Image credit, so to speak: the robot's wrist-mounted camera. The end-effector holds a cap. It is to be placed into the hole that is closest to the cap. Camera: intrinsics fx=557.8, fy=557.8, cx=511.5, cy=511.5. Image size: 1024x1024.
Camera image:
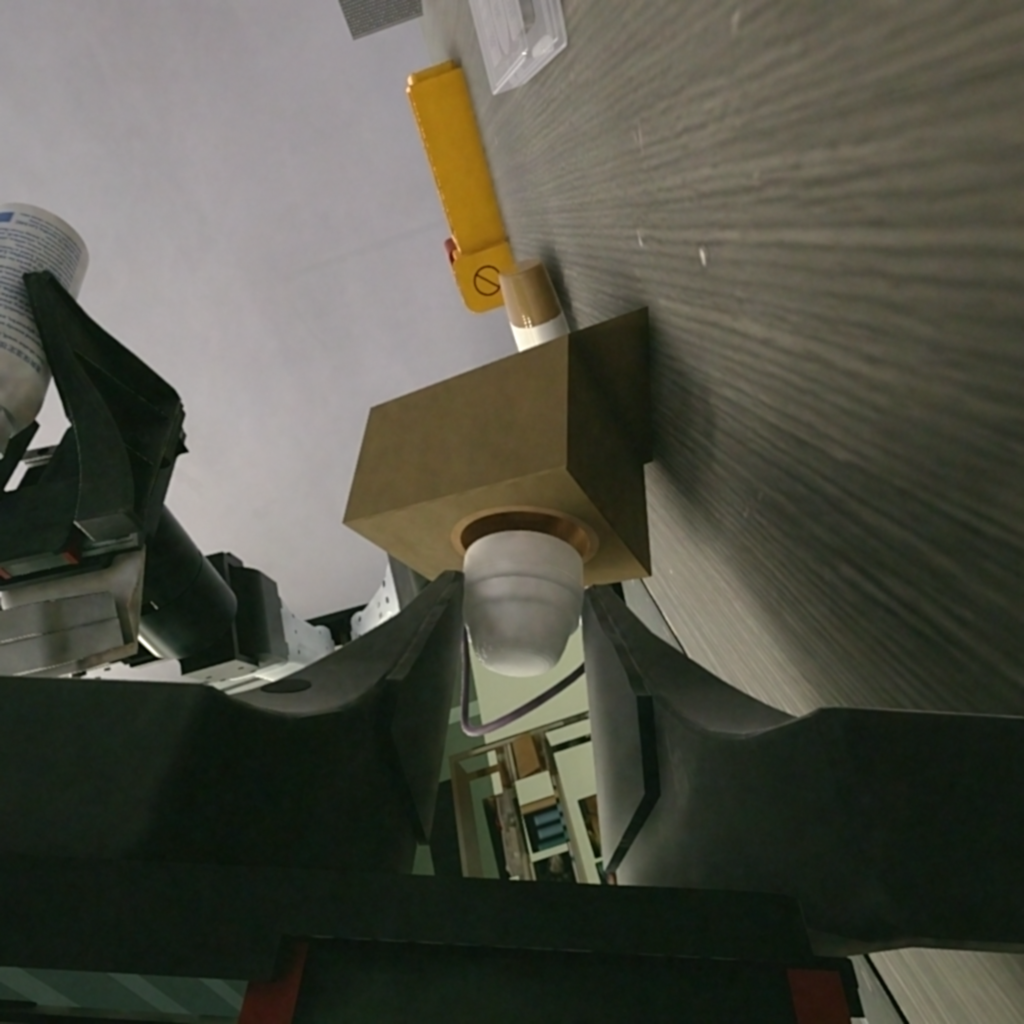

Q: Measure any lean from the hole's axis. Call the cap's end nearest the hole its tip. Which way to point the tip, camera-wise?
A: Toward the camera.
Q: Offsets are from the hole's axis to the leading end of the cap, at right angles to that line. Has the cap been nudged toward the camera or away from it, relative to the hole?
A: Away from it
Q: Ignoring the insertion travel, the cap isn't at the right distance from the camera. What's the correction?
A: Bring it closer to the camera.
